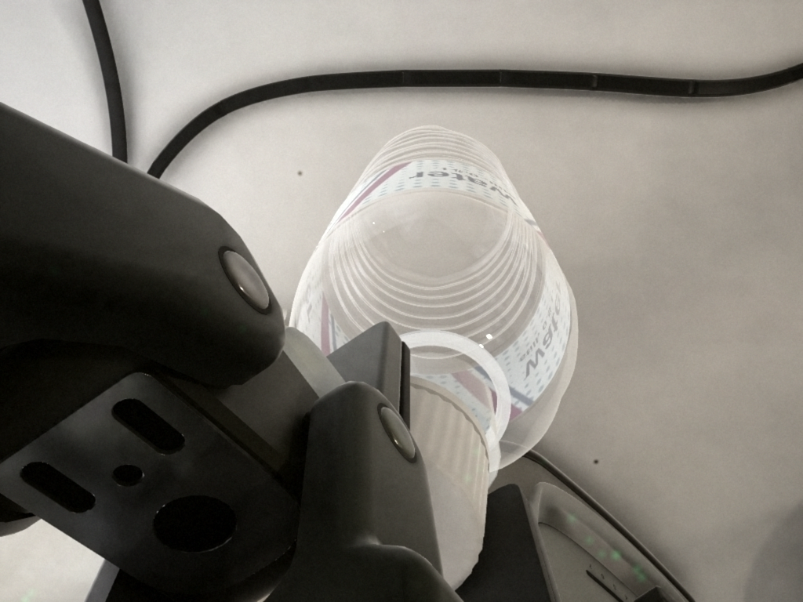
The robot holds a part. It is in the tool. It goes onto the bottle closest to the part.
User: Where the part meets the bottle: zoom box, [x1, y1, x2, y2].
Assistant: [230, 282, 550, 602]
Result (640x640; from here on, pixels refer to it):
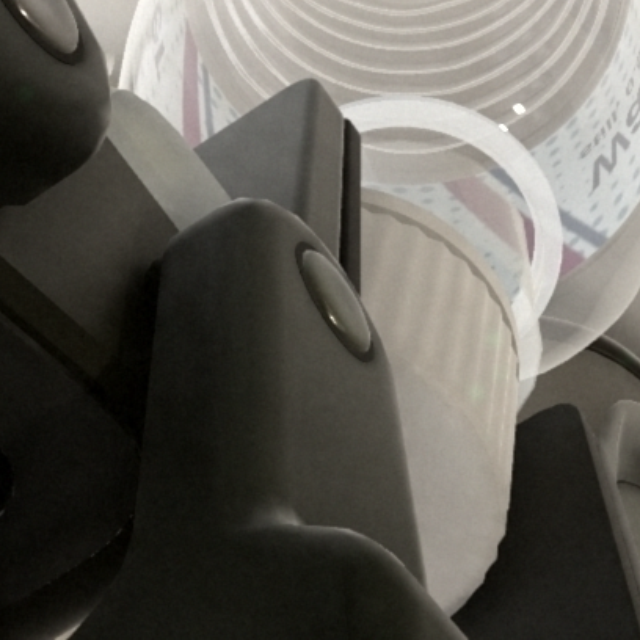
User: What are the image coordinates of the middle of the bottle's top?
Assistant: x=399, y=348
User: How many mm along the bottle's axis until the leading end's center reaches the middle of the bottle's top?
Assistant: 3.9 mm
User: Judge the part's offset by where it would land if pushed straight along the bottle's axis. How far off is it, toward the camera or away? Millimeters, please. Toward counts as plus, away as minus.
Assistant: +2.2 mm
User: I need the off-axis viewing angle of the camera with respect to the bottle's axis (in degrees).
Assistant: 32
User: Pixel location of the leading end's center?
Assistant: x=337, y=346
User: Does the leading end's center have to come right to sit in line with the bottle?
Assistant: yes
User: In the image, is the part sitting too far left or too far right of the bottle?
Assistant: Left
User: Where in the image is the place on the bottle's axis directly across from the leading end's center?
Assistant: x=399, y=375
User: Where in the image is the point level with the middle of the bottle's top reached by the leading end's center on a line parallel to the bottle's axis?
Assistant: x=339, y=319
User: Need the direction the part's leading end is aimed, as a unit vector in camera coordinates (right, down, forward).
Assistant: [0.14, -0.35, 0.93]
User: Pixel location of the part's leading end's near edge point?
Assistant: x=343, y=184
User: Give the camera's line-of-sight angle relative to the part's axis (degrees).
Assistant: 34
